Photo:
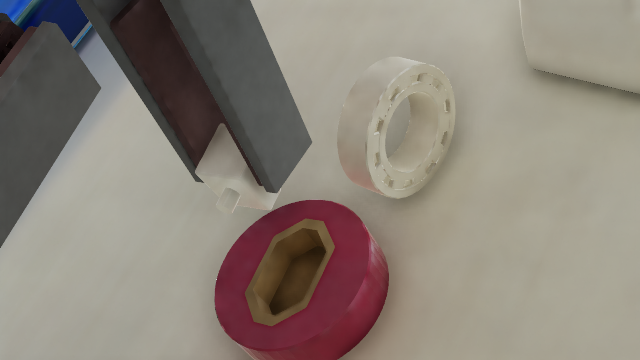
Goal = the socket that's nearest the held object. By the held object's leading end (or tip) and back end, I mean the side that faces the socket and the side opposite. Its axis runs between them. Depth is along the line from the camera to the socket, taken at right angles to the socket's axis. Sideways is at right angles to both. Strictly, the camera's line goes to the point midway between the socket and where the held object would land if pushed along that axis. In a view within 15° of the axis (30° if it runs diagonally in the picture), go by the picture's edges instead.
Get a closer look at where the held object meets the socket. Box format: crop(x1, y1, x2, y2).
crop(170, 70, 460, 360)
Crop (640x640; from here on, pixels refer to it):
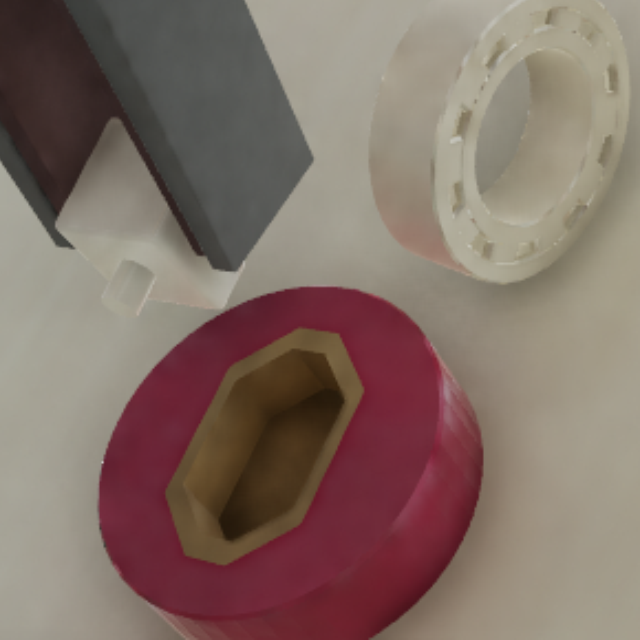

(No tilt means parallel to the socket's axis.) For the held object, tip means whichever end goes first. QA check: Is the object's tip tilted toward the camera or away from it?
The tip is tilted 2° away from the camera.

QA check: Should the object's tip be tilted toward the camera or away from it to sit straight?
The tip should be tilted 2° toward the camera.

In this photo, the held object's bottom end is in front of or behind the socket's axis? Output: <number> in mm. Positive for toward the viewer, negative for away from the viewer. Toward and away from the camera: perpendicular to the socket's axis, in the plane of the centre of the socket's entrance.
-10

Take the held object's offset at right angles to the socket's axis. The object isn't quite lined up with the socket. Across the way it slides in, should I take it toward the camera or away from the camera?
toward

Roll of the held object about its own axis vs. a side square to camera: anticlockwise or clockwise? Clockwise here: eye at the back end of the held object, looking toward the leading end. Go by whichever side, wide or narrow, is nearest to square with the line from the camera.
anticlockwise

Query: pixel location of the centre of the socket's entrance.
(263, 442)

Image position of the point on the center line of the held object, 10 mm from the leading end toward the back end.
(160, 207)

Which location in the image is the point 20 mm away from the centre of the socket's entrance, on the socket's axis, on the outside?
(193, 361)

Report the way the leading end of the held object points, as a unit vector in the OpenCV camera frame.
[0.44, 0.53, 0.72]

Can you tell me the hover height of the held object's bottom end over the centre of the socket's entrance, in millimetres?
26

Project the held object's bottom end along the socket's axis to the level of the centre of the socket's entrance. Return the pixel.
(285, 356)
